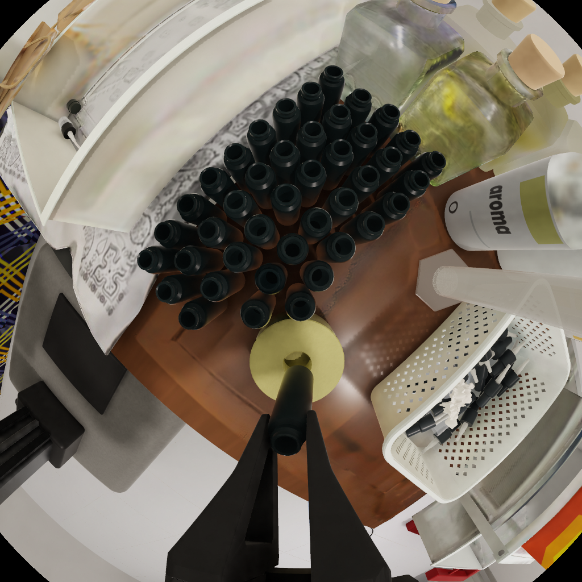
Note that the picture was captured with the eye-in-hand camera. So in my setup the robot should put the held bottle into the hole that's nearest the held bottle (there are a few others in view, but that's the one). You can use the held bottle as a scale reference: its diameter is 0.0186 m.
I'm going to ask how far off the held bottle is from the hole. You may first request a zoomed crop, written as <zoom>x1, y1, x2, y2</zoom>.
<zoom>230, 300, 390, 460</zoom>
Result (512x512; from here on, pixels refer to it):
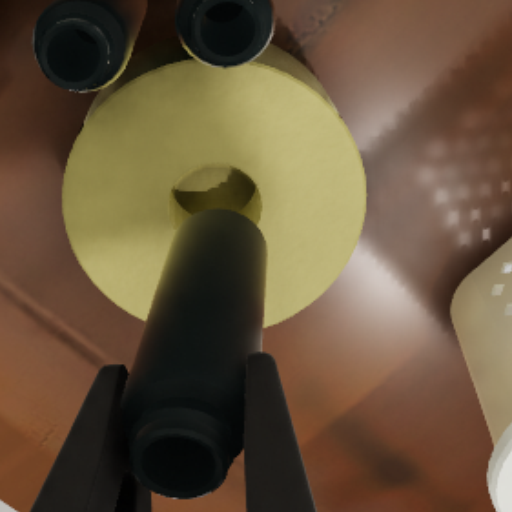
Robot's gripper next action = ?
Tilt the held bottle's back end 6° right, pivoting on its leading end. Shift the held bottle 2.0 mm away from the camera. Then slide it straight in.
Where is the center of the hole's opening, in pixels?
[214, 207]
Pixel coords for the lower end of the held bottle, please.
[219, 250]
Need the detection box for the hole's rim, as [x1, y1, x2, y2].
[167, 163, 262, 249]
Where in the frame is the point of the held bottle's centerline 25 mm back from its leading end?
[206, 316]
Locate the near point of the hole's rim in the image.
[212, 163]
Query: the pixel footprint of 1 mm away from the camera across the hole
4.1
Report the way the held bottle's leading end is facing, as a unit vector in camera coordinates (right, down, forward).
[0.11, -0.13, 0.99]
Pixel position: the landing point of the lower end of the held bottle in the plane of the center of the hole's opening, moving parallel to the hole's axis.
[215, 199]
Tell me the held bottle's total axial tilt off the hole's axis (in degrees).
6
